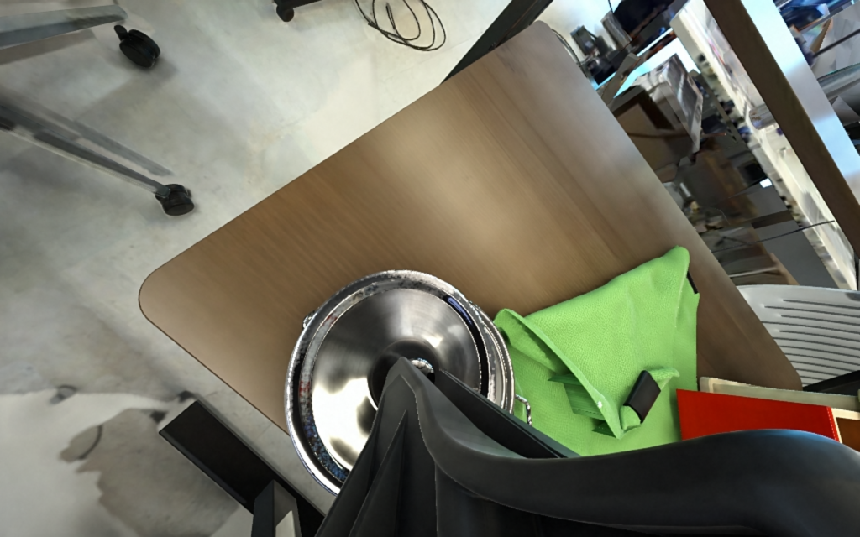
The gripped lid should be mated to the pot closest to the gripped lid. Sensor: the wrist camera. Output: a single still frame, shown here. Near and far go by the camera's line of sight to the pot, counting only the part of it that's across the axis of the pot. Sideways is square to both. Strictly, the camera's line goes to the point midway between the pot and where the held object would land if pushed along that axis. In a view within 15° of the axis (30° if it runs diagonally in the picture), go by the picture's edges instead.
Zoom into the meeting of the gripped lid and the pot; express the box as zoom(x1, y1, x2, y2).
zoom(230, 17, 750, 537)
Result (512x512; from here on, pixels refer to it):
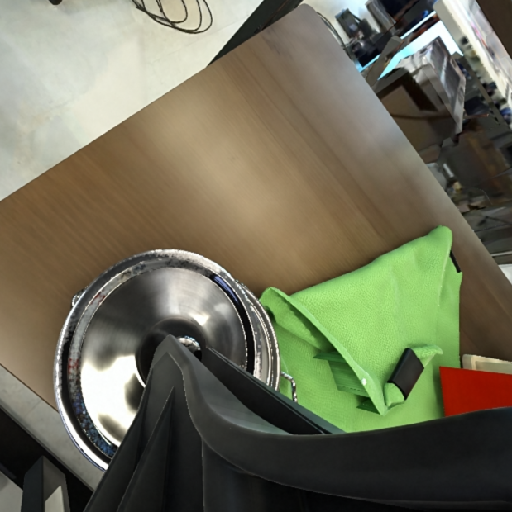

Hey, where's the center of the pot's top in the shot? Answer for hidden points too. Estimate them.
(206, 365)

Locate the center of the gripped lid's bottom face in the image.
(173, 354)

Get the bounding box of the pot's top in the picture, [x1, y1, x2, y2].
[107, 269, 280, 479]

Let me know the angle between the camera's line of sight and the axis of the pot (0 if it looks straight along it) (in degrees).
29.1

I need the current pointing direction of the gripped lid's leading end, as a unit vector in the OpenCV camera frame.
[-0.44, 0.21, 0.87]

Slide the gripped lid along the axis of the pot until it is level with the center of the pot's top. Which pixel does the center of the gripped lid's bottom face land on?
(165, 352)

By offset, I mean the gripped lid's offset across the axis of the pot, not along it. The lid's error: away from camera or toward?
Toward the camera.

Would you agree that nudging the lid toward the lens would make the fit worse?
Yes

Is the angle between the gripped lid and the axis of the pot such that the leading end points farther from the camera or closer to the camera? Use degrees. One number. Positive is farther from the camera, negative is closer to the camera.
+0.2
